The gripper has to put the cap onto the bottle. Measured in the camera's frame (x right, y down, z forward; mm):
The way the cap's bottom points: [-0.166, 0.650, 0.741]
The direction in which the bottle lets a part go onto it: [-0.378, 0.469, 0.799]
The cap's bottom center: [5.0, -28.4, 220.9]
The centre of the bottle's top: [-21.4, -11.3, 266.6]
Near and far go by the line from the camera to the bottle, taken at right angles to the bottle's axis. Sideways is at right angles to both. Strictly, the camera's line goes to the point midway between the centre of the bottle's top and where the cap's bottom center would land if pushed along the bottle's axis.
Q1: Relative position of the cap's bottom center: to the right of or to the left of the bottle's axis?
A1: right

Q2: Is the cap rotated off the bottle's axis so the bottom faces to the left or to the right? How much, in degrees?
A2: right, 15.8°

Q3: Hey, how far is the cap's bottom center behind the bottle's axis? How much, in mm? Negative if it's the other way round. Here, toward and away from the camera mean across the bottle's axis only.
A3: -5

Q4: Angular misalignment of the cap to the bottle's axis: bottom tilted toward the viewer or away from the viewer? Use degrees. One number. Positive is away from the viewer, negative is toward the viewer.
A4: -4.4
